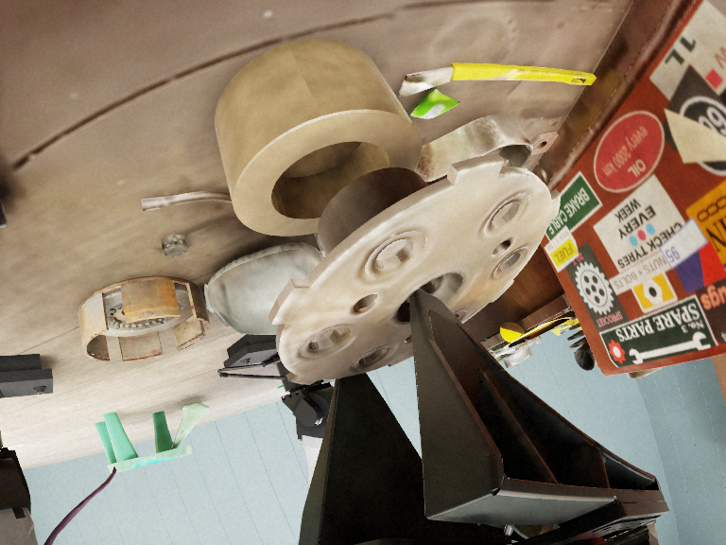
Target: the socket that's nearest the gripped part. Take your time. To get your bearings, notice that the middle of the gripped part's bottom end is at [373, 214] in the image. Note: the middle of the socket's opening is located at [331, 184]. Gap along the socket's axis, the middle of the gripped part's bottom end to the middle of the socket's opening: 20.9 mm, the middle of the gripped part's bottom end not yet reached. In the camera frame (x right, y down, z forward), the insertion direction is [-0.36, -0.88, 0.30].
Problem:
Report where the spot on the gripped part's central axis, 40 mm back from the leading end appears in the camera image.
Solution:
[426, 293]
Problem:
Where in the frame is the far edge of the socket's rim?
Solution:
[344, 209]
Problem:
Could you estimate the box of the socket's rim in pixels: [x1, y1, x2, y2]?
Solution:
[271, 141, 389, 218]
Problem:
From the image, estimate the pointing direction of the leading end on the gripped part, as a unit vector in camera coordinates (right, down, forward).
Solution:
[-0.44, -0.75, 0.49]
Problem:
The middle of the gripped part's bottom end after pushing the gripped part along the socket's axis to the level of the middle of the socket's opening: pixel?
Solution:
[354, 173]
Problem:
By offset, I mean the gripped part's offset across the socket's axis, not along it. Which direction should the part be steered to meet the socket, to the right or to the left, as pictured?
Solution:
It should be steered to the left.
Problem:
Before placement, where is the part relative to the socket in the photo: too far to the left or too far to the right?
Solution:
It's too far to the right.
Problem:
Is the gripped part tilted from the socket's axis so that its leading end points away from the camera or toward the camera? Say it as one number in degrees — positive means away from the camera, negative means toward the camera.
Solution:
+12
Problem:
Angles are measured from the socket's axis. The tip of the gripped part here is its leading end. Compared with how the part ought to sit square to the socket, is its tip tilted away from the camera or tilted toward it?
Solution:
Away from the camera
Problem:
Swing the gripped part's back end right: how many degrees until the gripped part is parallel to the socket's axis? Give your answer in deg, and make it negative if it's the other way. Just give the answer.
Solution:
-8
